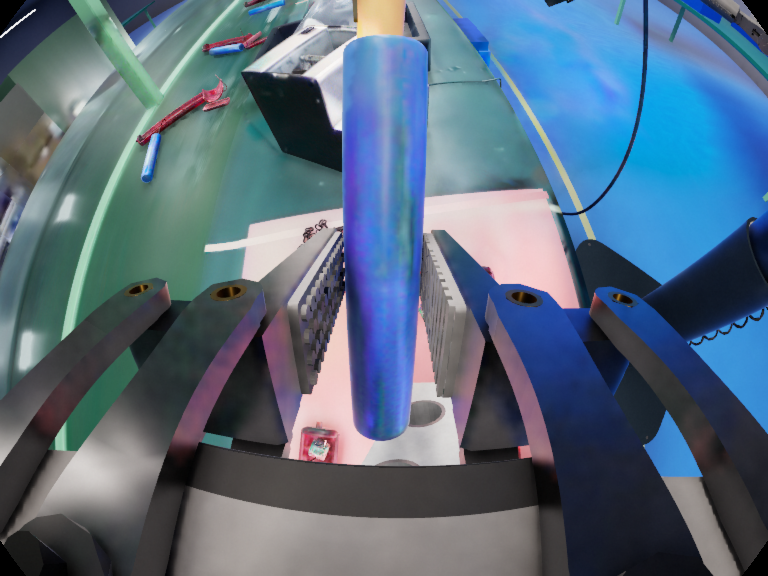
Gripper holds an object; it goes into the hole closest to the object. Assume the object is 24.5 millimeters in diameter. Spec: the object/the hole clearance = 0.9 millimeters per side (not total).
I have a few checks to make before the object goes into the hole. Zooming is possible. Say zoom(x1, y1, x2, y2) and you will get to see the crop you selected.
zoom(260, 200, 600, 540)
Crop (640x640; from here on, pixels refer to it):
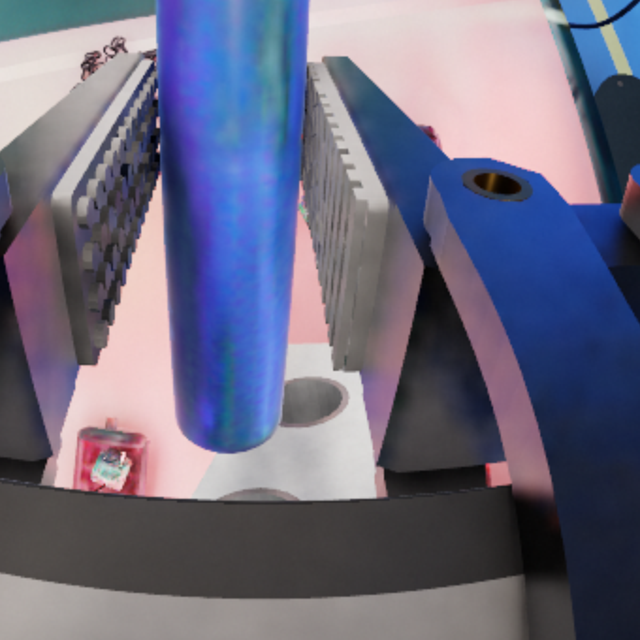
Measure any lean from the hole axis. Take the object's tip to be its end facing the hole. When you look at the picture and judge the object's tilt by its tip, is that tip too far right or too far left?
The tip is too far left.
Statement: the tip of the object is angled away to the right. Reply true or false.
false
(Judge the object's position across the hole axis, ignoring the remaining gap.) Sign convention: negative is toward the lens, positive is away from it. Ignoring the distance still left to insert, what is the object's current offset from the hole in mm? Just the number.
3.4
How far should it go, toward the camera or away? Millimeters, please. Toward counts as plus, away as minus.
+3.4 mm
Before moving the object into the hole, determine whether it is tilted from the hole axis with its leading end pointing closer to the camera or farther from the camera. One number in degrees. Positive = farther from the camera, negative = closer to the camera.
15
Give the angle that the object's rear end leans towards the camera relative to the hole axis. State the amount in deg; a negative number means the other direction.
15
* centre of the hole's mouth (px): [250, 526]
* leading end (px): [228, 418]
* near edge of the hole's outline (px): [258, 562]
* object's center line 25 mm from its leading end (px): [228, 339]
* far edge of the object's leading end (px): [222, 384]
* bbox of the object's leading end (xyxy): [177, 384, 278, 457]
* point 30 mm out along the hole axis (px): [232, 439]
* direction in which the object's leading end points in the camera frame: [-0.01, 0.92, 0.40]
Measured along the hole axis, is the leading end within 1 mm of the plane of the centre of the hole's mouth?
no
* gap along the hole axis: 33.7 mm
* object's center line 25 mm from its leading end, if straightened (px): [209, 326]
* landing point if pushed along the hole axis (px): [249, 518]
